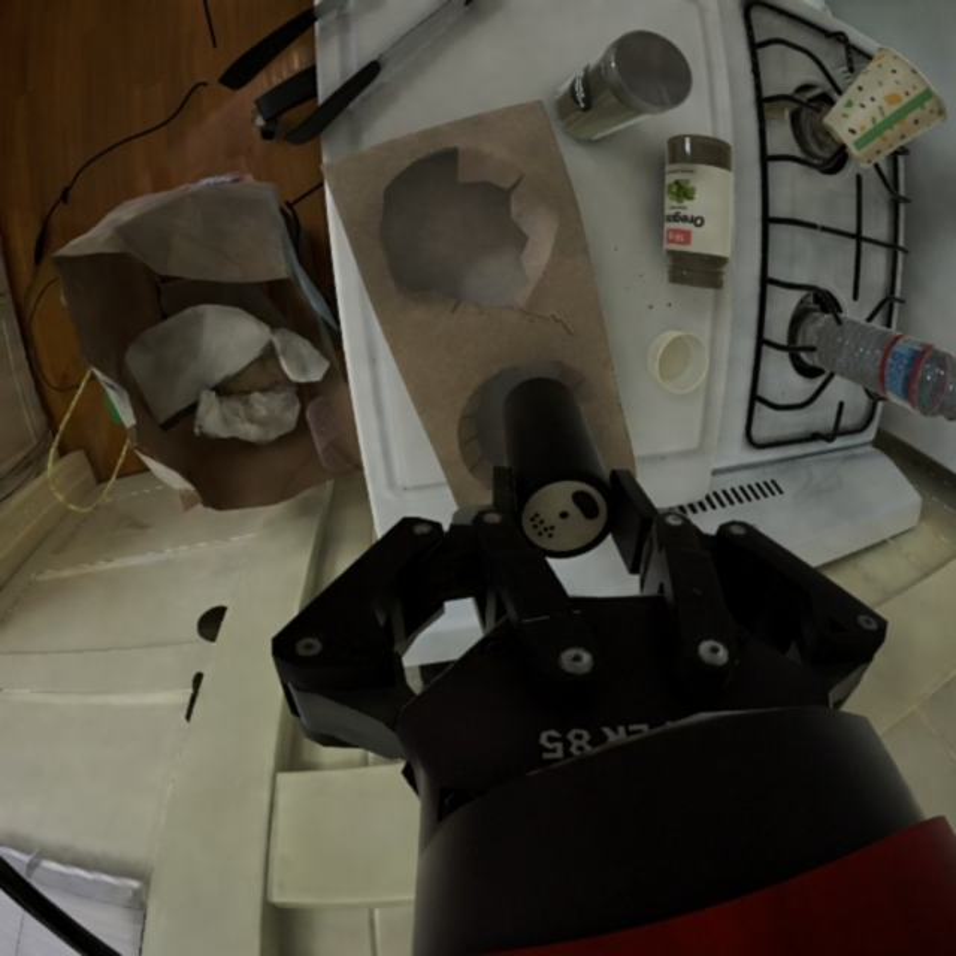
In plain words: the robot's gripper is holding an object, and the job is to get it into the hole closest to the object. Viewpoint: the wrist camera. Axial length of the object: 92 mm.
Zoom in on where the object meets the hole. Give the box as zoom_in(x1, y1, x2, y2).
zoom_in(410, 280, 710, 580)
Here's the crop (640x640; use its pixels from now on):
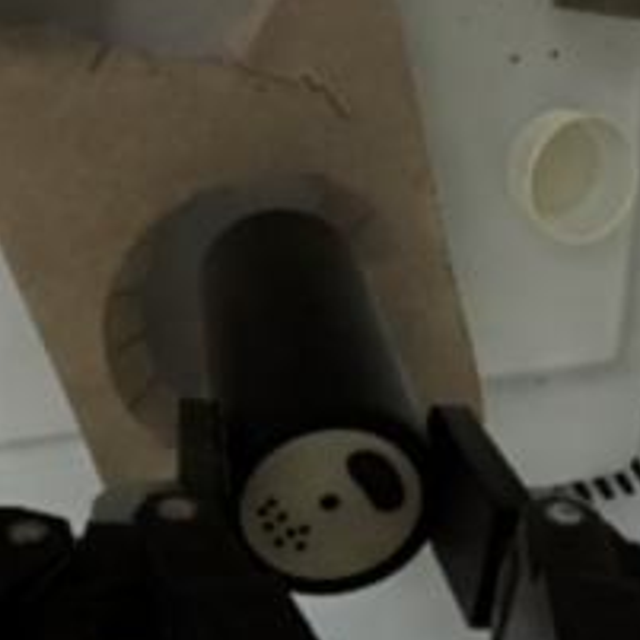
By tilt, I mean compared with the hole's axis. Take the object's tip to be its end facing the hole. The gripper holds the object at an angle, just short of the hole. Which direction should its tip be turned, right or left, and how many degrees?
Left, 10 degrees
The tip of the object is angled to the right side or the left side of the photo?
It is angled to the right side.
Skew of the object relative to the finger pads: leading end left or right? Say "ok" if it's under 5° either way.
ok
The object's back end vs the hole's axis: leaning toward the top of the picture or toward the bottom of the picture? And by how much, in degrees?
down, 3°
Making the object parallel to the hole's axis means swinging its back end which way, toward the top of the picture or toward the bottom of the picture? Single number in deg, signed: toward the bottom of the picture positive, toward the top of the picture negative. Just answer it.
-3
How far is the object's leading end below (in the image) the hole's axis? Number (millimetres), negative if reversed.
-12.7
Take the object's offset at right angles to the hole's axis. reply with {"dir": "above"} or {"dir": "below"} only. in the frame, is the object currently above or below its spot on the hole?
{"dir": "above"}
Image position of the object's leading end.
[279, 287]
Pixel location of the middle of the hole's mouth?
[269, 326]
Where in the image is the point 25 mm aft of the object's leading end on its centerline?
[290, 331]
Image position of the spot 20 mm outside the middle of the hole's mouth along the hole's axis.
[292, 359]
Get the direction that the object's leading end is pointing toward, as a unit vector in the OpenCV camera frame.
[0.02, -0.51, 0.86]
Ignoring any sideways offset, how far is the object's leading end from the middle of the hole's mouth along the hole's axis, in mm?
5.9 mm
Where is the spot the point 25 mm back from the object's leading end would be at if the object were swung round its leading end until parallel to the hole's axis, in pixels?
[311, 326]
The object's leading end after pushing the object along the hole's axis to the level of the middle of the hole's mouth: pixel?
[272, 278]
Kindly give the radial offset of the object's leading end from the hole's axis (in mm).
12.7 mm
